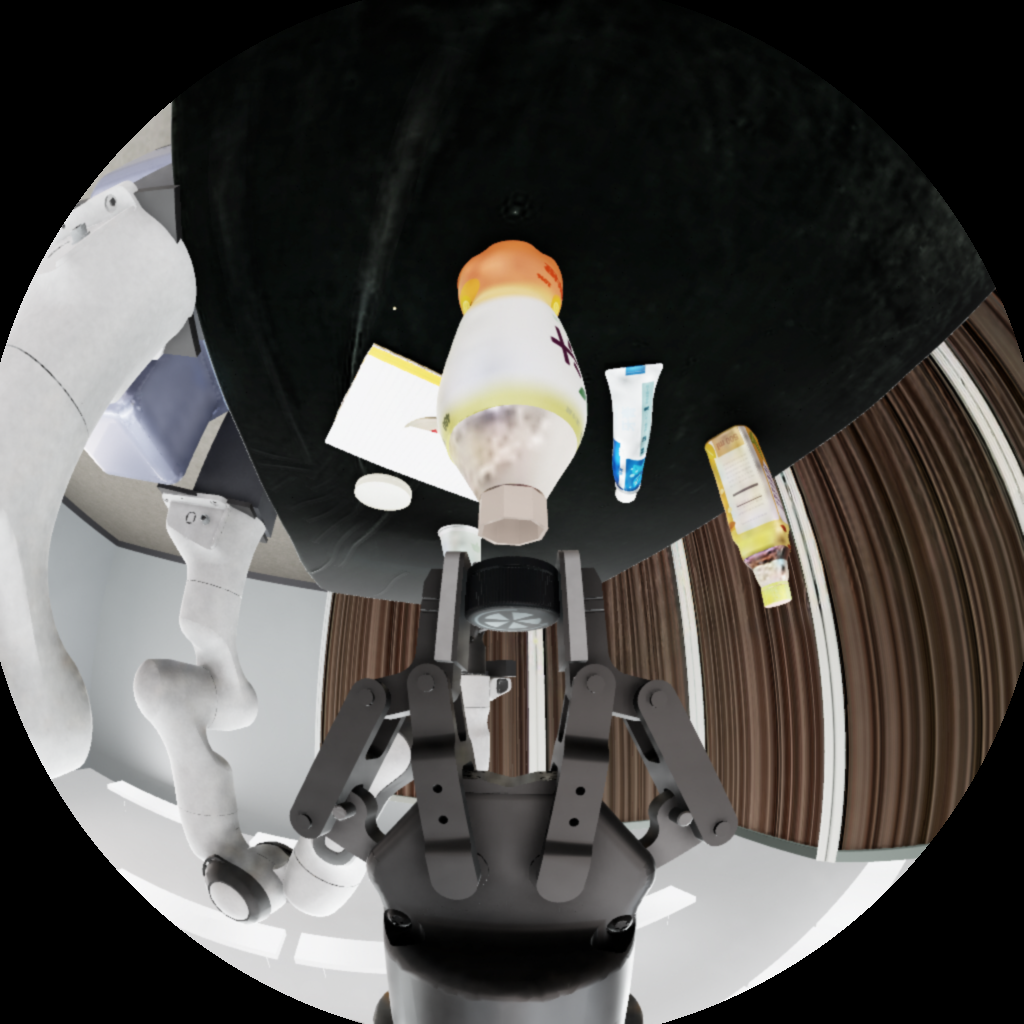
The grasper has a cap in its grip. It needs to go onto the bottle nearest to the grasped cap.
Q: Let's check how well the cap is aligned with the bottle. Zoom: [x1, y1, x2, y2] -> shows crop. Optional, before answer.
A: [410, 460, 600, 650]
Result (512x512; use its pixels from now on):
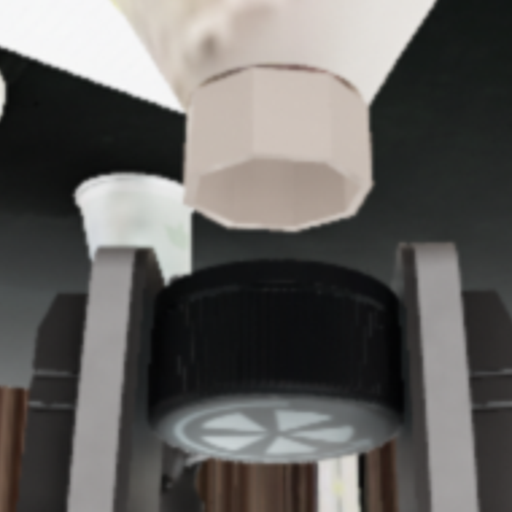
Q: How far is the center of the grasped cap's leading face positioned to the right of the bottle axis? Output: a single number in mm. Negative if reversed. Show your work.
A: Leading end at (276, 313), bottle at (275, 195)
Gap along the axis ≈ 16.4 mm
Pushed straight on, it lands at (275, 196)
Its miss has a component of 0.2 px left
Scale that way ≈ 7.46 px/mm
Offset = 0.2 / 7.46 = 0.0 mm
=> 0.0
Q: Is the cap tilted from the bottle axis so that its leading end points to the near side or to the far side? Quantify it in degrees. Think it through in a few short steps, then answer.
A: Leading end at (276, 313)
10 mm back along its center line: (276, 386)
If it were straight, that would be at (277, 389)
The difference has a component of 1.9 px to the near side
At about 1.79 px/mm, that's 1.9 / 1.79 = 1.1 mm
Its tail end leans asin(1.1 / 10) = 6° that way, so its leading end points to the far side
=> Far side, 6°
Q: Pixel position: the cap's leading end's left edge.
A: (153, 312)
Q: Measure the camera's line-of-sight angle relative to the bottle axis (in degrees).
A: 66°
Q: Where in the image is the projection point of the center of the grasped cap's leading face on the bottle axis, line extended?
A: (276, 312)
